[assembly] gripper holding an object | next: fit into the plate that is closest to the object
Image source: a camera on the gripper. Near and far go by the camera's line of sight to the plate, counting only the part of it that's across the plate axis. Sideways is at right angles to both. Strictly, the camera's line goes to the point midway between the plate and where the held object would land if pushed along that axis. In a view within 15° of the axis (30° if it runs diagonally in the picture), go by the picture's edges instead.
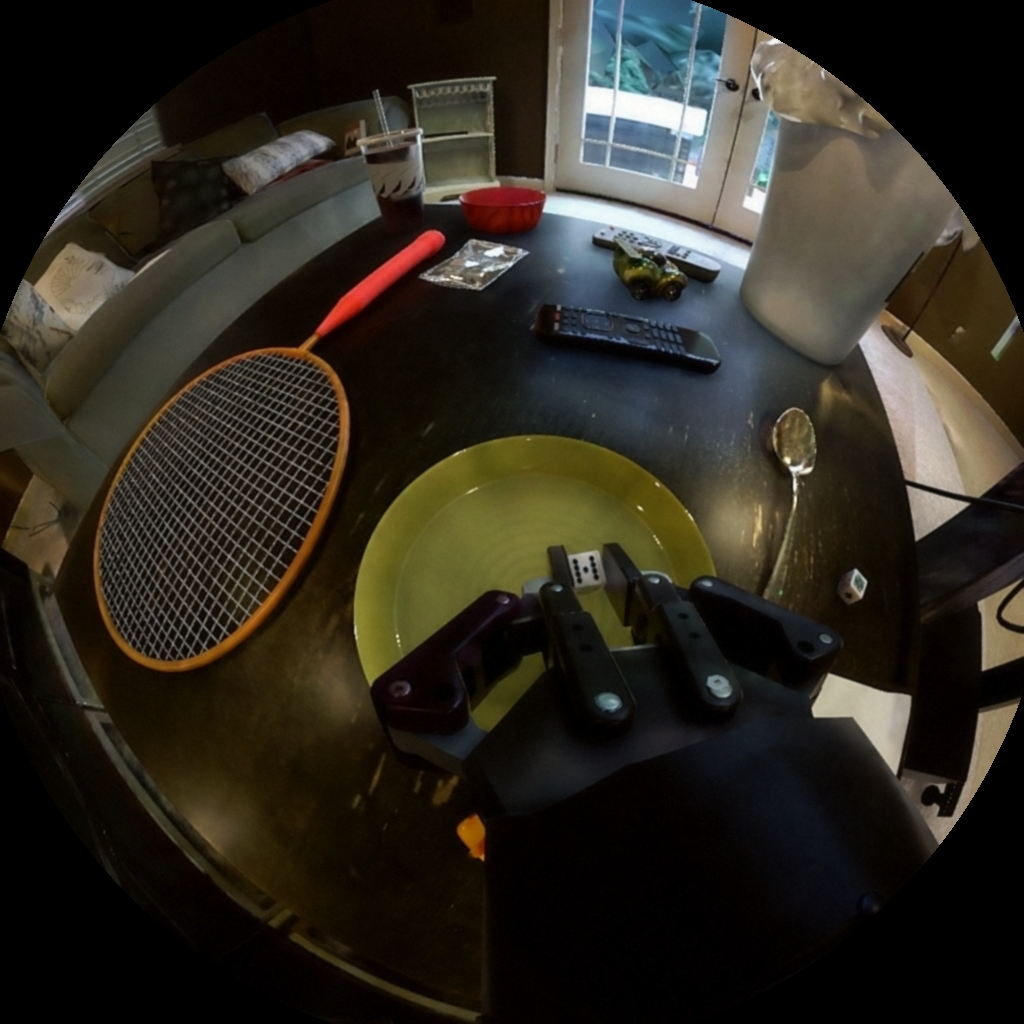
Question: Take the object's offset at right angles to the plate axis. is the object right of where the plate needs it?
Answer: yes
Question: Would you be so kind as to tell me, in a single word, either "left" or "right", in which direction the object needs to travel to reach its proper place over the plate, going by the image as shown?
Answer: left
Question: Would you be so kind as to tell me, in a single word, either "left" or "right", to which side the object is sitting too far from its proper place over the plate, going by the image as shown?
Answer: right
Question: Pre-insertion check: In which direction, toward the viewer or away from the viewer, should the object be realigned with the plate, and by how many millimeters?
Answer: Toward the viewer, 13.5 mm
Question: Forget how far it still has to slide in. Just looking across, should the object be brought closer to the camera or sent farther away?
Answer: closer
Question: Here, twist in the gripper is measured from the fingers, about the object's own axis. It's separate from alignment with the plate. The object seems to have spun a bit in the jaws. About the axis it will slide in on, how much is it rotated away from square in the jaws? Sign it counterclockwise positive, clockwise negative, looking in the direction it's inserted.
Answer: 8°
